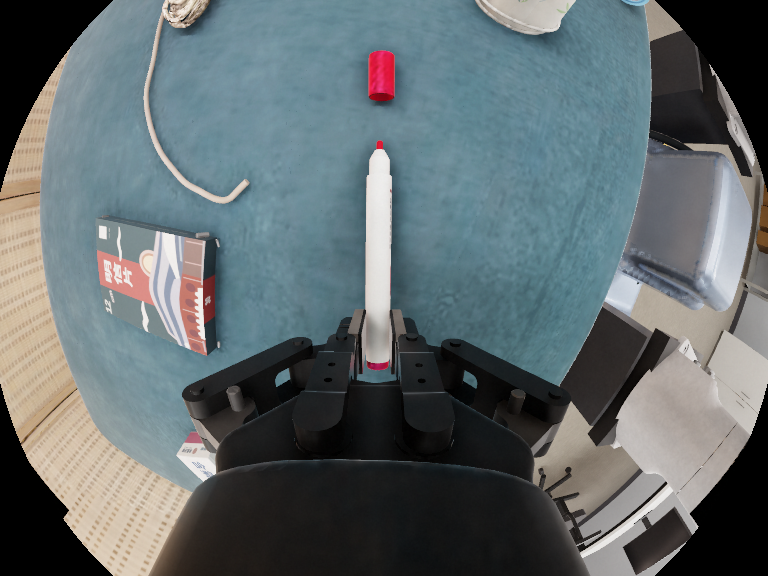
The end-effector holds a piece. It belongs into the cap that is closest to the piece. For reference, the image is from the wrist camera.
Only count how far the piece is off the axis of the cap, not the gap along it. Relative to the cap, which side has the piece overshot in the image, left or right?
Left
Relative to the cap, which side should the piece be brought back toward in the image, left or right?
Right
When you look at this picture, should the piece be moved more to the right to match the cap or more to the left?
right
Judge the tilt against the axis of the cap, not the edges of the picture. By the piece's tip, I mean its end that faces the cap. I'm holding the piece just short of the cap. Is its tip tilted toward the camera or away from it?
Away from the camera.
